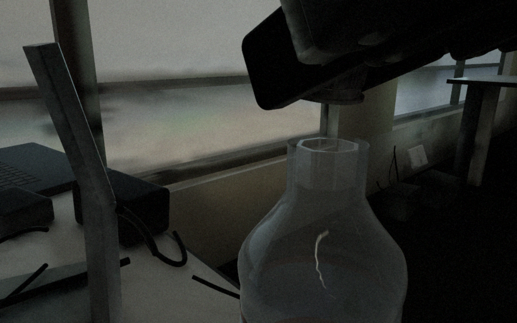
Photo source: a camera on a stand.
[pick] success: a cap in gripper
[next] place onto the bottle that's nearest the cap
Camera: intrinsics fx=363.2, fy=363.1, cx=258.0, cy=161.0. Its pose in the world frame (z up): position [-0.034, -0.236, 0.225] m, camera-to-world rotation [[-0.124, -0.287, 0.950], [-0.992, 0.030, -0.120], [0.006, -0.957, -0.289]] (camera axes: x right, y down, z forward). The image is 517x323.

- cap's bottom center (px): [316, 92]
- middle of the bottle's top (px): [327, 144]
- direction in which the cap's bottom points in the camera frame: [-0.13, 0.90, 0.41]
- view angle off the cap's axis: 78°
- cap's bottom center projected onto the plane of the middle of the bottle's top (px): [313, 152]
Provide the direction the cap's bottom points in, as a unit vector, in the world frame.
[0.15, 0.11, -0.98]
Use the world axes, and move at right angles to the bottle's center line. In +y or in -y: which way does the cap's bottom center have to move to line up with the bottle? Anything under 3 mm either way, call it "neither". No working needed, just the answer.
-y
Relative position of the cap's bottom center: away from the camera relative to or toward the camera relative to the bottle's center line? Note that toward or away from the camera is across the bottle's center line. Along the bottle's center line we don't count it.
toward
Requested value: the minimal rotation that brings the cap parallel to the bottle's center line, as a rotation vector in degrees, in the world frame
[-6, 9, 0]
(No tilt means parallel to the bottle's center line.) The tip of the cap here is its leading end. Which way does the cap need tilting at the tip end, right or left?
Right
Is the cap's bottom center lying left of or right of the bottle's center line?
left
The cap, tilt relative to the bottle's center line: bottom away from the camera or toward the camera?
away
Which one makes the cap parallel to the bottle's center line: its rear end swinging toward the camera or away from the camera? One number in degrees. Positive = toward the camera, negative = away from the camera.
-6
